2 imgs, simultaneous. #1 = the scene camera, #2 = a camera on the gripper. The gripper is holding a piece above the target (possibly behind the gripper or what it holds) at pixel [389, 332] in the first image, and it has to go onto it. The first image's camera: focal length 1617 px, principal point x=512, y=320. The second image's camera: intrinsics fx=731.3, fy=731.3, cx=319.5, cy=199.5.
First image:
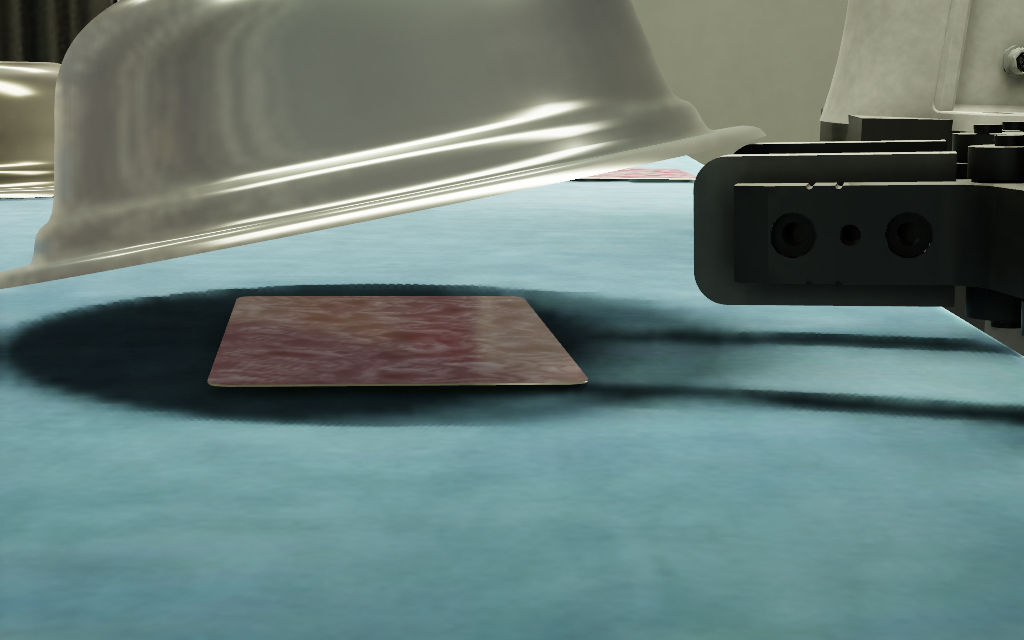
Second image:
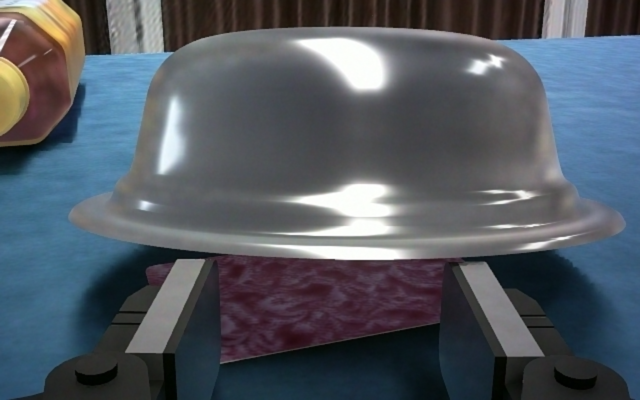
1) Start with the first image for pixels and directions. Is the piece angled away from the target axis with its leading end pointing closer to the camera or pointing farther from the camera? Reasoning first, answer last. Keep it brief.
If it were straight, the piece would be seen about 85° from end-on
It's seen about 89° from end-on
Its tail end leans 89 - 85 = 4° farther from the camera, so its leading end points closer to the camera
So: closer
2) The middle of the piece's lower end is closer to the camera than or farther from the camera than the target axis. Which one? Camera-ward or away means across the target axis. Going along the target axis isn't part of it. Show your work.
The first image: leading end at x=378, y=210, target at x=389, y=332
The second image: leading end at x=343, y=206, target at x=322, y=284
Let g be the gap along the axis, d the offset away from the first image's camera, and s the offset to the right in the first image
s ≈ -2.1 mm
In the first image it looks 21.4 mm out along the axis: 0.99 g + 0.17 d = 21.4
In the second image it looks 5.7 mm across the axis (right is positive): 0.96 d + 0.3 s = 5.7
Solving: g = 20.5 mm, d = 6.6 mm
So: farther
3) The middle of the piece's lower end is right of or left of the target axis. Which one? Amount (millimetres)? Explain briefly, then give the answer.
Leading end at x=378, y=210, target at x=389, y=332
Gap along the axis ≈ 20.6 mm
Pushed straight on, it lands at x=377, y=326
Its miss has a component of 12.0 px left
Scale that way ≈ 5.73 px/mm
Offset = 12.0 / 5.73 = 2.1 mm
So: left, 2.1 mm
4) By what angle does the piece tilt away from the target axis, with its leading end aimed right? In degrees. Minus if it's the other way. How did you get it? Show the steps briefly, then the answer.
Leading end at x=378, y=210
30 mm back along its center line: x=343, y=40
If it were straight, that would be at x=378, y=36
The difference has a component of 35.2 px left
At about 5.82 px/mm, that's 35.2 / 5.82 = 6.0 mm
Its tail end leans asin(6.0 / 30) = 12° that way, so its leading end points right
So: 12
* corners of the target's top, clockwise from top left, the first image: x=235, y=295, x=524, y=295, x=594, y=382, x=202, y=385
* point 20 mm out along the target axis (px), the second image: x=321, y=214
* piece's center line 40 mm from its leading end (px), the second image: x=345, y=51
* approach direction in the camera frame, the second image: [0.01, 0.94, 0.33]
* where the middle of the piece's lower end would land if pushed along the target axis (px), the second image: x=343, y=278
